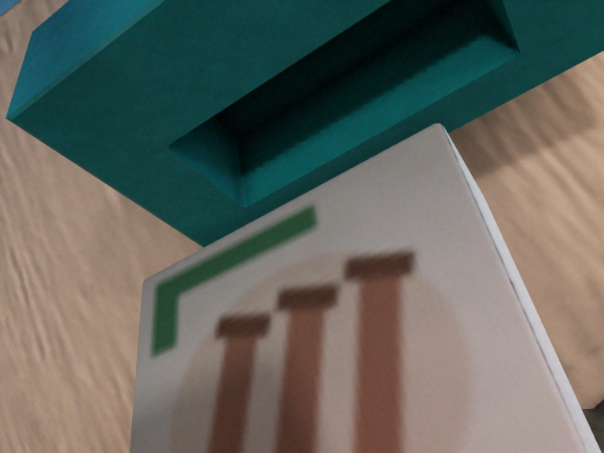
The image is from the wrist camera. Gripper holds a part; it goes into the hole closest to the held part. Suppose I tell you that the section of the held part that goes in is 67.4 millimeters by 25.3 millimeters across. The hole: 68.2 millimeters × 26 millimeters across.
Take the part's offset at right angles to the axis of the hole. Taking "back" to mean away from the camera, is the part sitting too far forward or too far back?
too far back
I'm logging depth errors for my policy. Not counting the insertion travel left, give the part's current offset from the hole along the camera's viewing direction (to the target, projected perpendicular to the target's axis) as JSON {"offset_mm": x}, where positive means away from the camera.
{"offset_mm": 16.0}
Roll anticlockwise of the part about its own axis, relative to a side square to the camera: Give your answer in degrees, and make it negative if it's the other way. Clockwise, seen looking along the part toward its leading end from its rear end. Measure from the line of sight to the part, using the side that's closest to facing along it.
+26
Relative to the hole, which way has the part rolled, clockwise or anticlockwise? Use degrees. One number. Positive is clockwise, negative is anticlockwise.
0
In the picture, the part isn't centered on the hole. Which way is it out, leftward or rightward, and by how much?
Leftward, 12.5 mm
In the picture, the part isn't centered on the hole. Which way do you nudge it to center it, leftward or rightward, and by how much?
Rightward, 12.5 mm
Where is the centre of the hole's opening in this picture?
(339,101)
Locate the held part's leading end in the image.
(307,238)
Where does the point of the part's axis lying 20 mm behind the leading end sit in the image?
(323,327)
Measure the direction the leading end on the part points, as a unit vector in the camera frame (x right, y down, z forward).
[-0.14, -0.77, 0.62]
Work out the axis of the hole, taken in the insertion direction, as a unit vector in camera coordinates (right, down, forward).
[-0.14, -0.77, 0.62]
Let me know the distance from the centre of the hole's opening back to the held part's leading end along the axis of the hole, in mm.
19.6
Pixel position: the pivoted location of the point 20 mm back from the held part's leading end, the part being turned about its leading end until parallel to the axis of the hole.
(324,326)
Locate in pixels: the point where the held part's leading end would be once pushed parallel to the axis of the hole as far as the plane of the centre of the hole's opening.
(294,170)
